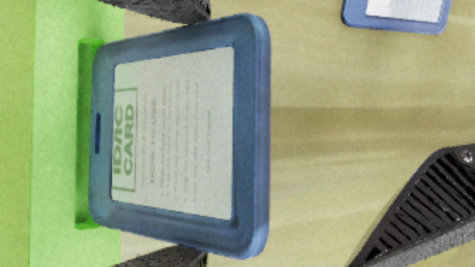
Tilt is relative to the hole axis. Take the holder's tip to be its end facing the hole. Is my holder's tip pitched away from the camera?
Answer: No.
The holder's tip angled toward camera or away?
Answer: toward
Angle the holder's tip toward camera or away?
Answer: away
